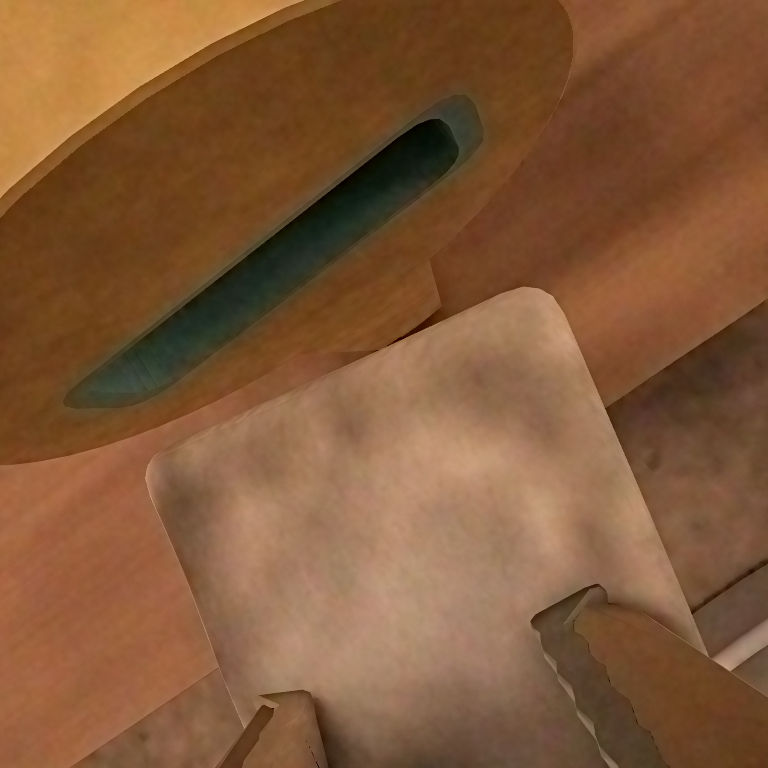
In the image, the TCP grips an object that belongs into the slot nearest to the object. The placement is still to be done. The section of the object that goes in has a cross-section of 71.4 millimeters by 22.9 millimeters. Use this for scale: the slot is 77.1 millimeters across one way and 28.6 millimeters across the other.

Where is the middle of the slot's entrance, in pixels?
(277, 270)

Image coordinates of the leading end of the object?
(339, 370)

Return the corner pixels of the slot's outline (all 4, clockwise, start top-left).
(71, 391), (439, 105), (464, 160), (157, 393)

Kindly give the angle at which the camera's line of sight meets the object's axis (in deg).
83°

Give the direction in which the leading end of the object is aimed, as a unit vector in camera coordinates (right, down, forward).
[-0.38, -0.92, 0.09]

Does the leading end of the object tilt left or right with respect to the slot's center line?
right

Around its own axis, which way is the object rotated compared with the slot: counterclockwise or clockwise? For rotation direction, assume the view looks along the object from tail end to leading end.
counterclockwise

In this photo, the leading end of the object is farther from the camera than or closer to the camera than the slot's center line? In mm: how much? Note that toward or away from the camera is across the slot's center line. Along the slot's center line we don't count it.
closer, 11 mm

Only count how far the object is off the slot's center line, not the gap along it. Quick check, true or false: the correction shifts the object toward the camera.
False

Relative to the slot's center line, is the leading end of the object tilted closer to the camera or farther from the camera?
closer

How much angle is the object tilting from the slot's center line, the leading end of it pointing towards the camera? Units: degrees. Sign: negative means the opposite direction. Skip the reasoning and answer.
4

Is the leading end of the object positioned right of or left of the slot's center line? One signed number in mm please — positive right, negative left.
-1

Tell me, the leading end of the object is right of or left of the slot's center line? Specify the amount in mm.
left, 1 mm
